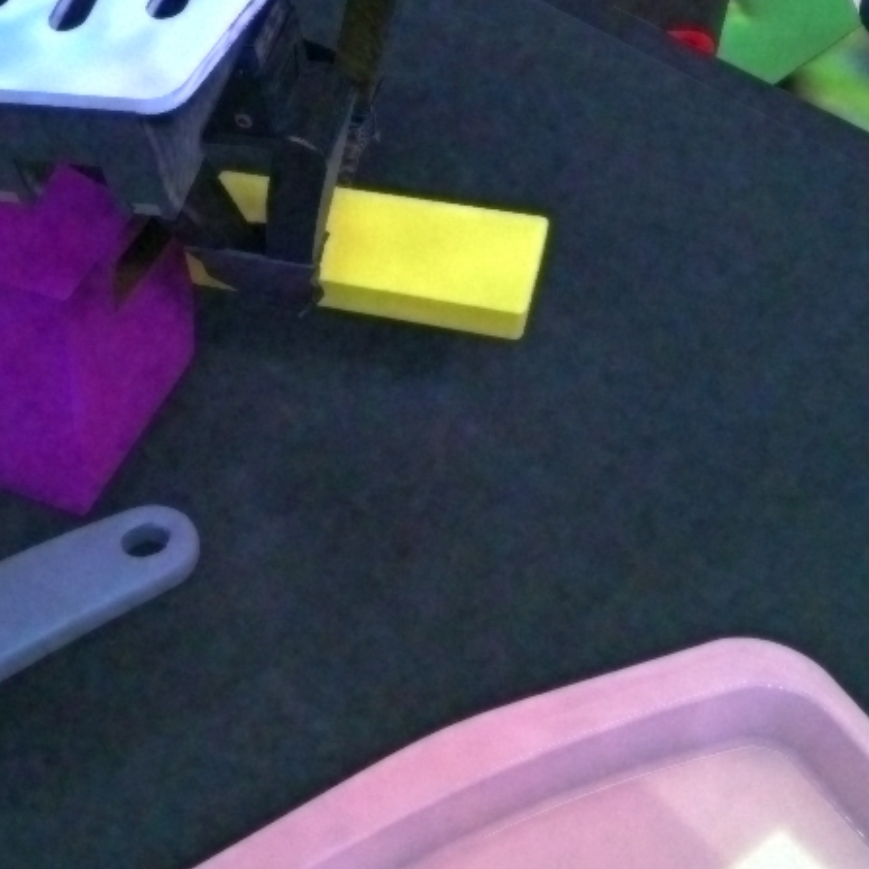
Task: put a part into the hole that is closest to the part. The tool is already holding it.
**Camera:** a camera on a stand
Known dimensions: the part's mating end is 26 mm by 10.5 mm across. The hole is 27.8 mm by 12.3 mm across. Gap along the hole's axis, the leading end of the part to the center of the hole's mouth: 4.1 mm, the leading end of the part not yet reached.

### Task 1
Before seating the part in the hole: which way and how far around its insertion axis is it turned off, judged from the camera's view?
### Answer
counterclockwise 12°

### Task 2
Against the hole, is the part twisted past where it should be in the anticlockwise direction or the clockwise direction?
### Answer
anticlockwise

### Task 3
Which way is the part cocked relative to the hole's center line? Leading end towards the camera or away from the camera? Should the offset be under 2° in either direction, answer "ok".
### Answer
ok

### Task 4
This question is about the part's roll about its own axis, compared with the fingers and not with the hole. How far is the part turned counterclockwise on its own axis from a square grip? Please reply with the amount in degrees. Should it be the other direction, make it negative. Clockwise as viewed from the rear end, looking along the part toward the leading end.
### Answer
3

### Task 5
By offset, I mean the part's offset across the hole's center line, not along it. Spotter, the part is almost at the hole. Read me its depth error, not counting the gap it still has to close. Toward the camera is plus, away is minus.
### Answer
-19.7 mm

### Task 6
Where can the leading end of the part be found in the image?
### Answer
(204, 225)

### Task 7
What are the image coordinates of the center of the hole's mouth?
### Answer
(146, 247)

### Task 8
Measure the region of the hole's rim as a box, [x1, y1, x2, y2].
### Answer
[115, 188, 175, 308]

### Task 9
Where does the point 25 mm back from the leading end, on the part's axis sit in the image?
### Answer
(308, 242)

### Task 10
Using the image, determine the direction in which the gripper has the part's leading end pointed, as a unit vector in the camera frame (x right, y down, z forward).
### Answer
[-0.94, -0.17, 0.29]

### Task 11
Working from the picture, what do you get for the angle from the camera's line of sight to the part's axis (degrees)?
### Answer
70

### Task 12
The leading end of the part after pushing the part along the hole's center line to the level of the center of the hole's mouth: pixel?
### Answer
(187, 220)

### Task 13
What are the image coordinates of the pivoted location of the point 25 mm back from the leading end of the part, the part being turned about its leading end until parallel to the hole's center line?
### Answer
(306, 255)
